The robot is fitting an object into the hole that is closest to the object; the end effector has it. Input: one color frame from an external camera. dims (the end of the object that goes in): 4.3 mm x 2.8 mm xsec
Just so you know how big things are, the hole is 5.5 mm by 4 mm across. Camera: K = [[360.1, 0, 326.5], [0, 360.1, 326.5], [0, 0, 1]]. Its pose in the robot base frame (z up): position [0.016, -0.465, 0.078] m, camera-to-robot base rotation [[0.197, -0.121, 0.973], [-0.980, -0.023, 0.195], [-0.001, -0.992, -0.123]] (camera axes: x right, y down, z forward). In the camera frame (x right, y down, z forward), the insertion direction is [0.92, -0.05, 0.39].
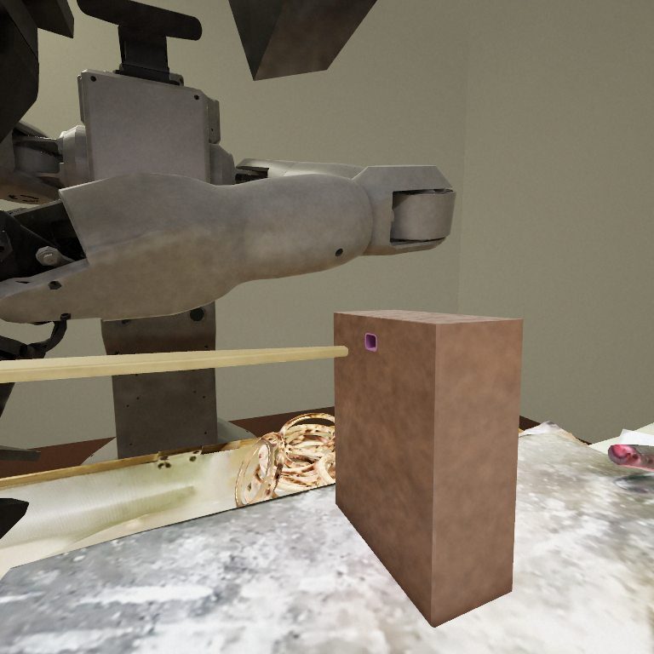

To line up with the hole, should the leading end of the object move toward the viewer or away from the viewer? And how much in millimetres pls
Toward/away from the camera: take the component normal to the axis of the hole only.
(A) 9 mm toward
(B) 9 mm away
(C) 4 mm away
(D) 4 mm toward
D
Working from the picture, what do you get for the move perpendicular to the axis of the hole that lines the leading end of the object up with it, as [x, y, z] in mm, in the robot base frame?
[-3.0, -2.1, 2.7]
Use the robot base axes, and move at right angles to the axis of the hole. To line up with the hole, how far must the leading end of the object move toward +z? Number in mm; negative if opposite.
3
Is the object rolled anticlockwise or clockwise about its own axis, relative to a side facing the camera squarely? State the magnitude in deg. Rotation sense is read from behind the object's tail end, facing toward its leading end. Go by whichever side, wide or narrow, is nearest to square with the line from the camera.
Hard to tell from this view: somewhere between 40° clockwise and 9° clockwise. A closer look or another angle would help.
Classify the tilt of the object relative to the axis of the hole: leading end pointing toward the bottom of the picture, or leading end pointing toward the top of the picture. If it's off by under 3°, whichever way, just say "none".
none
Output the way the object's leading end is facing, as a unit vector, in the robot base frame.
[0.56, -0.83, -0.02]
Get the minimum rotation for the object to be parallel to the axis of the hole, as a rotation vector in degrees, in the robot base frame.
[-1, -1, 0]
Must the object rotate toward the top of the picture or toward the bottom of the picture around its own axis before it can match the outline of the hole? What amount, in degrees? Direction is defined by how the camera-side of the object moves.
Unclear from this view: somewhere between 20° up and 11° down. I'd look again from closer, or from another side.
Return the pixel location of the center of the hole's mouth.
(370, 342)
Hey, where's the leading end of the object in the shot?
(346, 350)
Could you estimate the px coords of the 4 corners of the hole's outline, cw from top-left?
(365, 333), (375, 336), (375, 350), (365, 347)
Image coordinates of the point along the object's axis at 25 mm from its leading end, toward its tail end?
(258, 356)
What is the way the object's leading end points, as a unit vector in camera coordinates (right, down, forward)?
[0.92, -0.03, 0.39]
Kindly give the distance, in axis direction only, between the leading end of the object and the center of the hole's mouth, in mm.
6
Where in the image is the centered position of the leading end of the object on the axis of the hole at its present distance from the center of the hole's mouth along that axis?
(352, 343)
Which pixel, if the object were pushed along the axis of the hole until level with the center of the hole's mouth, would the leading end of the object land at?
(364, 349)
